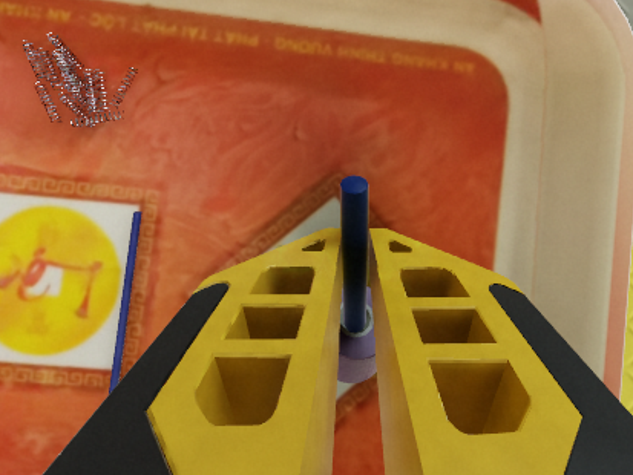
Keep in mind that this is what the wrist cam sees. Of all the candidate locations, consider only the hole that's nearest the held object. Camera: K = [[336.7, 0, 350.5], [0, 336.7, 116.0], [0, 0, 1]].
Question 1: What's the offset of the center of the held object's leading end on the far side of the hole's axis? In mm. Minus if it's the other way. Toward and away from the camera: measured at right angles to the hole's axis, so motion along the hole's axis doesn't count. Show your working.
Leading end at [354, 321], hole at [354, 316]
Gap along the axis ≈ 1.6 mm
Pushed straight in, it lands at [354, 324]
Its miss has a component of 7.8 px toward the camera
Scale that way ≈ 3.16 px/mm
Offset = 7.8 / 3.16 = 2.5 mm
So: -2.5

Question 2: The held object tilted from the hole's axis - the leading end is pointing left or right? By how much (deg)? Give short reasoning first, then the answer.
Leading end at [354, 321]
50 mm back along its center line: [354, 199]
If it were straight, that would be at [381, 200]
The difference has a component of 27.2 px left
At about 4.23 px/mm, that's 27.2 / 4.23 = 6.4 mm
Its rear end leans asin(6.4 / 50) = 7° that way, so its leading end points right
So: Right, 7 degrees
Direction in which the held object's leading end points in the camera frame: [0.01, 0.88, 0.48]
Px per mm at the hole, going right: 3.2
